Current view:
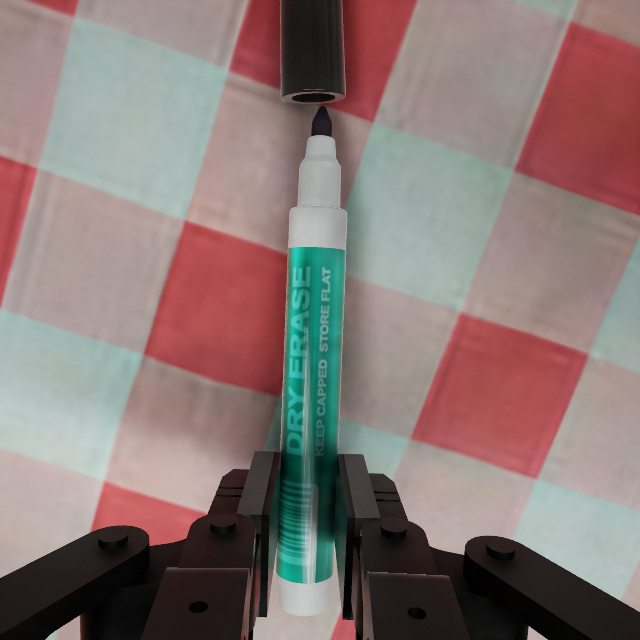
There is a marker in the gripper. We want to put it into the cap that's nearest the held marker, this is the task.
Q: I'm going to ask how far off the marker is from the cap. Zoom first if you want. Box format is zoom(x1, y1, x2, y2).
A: zoom(240, 40, 400, 200)
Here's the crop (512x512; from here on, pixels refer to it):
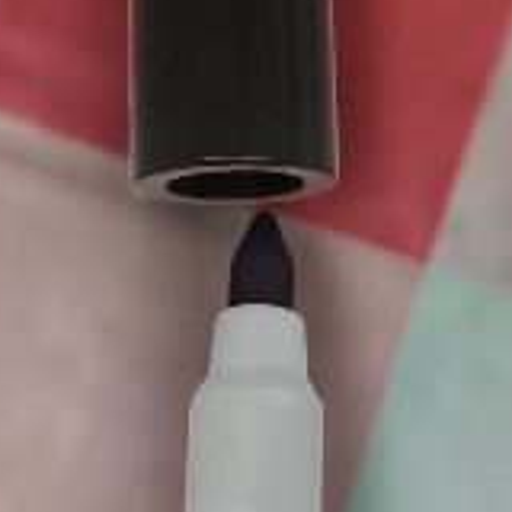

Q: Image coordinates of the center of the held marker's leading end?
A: (264, 213)

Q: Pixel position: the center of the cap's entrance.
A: (235, 185)

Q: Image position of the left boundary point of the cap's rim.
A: (165, 187)

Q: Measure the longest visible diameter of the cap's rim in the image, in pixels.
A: 138 px

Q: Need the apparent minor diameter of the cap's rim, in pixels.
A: 27 px

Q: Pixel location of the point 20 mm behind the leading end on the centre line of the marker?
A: (254, 467)

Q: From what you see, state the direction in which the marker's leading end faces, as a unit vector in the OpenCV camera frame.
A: [0.04, -1.00, -0.02]

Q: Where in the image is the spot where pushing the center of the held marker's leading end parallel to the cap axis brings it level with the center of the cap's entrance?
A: (263, 184)

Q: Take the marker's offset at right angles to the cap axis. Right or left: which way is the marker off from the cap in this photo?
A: It's off to the right.

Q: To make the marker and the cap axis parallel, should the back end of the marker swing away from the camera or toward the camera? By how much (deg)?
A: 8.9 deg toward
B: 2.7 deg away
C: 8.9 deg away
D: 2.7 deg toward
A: C

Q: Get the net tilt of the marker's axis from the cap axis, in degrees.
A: 9.6 deg
